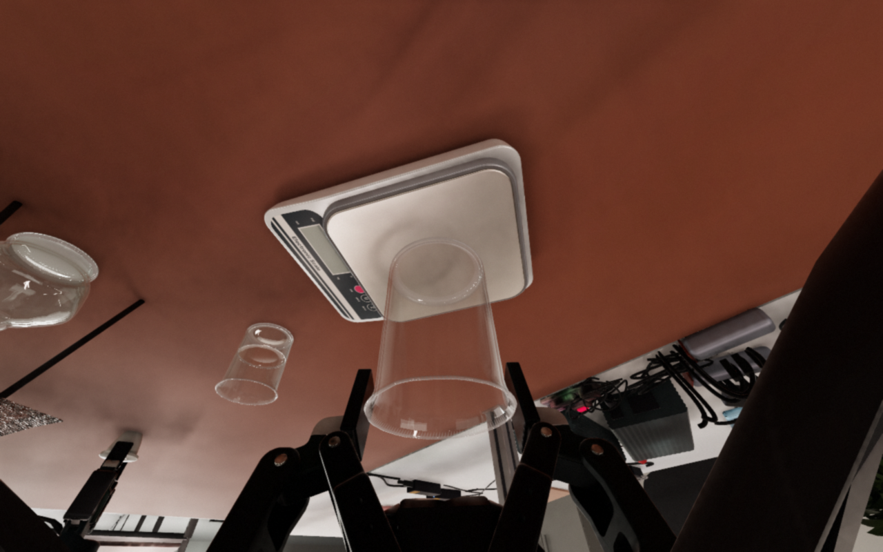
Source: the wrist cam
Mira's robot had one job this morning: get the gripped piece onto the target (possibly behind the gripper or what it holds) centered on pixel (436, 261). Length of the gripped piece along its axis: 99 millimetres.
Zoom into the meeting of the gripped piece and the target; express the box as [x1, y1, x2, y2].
[180, 20, 650, 490]
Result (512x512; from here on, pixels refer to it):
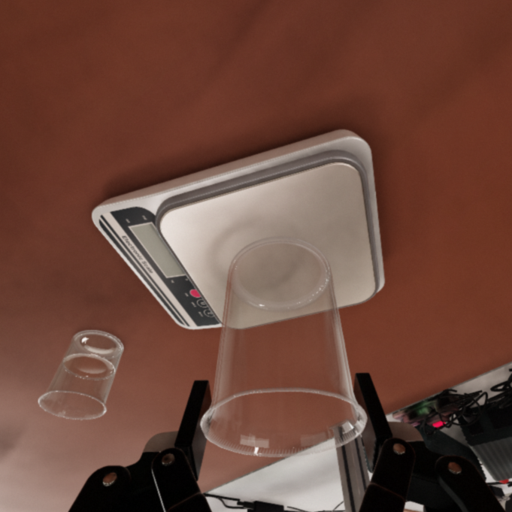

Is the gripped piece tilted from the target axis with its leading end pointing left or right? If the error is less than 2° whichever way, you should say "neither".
neither

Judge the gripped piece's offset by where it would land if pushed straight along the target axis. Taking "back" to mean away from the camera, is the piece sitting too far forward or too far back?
too far forward

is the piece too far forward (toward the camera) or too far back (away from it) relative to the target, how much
too far forward, 16.4 mm

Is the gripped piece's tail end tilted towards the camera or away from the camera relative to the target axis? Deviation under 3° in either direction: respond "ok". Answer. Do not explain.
ok

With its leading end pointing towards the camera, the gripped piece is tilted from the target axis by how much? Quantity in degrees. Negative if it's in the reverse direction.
1

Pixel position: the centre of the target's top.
(279, 263)

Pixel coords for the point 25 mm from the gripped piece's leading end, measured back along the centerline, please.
(280, 304)

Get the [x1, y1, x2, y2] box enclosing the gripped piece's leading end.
[229, 234, 329, 307]

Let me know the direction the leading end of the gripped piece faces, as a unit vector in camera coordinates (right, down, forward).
[-0.03, -0.71, 0.71]

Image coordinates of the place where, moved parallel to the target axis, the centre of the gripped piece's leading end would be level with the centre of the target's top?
(278, 246)

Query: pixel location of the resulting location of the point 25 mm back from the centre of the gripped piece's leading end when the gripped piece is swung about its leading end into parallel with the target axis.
(281, 303)
